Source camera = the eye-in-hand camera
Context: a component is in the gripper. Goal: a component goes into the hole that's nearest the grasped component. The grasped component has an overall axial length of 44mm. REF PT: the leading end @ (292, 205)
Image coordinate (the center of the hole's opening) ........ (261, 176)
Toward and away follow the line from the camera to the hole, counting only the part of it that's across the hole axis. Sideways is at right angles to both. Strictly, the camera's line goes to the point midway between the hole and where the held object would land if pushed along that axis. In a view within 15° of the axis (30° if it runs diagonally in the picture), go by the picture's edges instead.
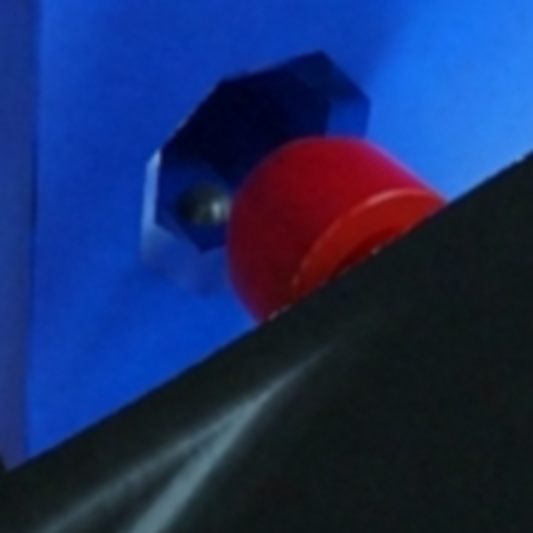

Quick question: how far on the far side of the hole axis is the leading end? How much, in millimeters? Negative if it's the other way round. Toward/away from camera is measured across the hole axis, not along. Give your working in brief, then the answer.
Leading end at (292, 205), hole at (261, 176)
Gap along the axis ≈ 4.1 mm
Pushed straight in, it lands at (265, 177)
Its miss has a component of 3.9 px farther from the camera
Scale that way ≈ 7.92 px/mm
Offset = 3.9 / 7.92 = 0.5 mm
So: +0.5
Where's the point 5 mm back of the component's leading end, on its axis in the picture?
(326, 238)
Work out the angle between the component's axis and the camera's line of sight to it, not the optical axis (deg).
45°
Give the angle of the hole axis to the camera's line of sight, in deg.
49°
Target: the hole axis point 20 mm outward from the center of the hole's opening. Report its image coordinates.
(420, 335)
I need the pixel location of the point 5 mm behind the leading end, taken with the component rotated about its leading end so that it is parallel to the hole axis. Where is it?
(329, 242)
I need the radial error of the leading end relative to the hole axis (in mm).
0.5 mm
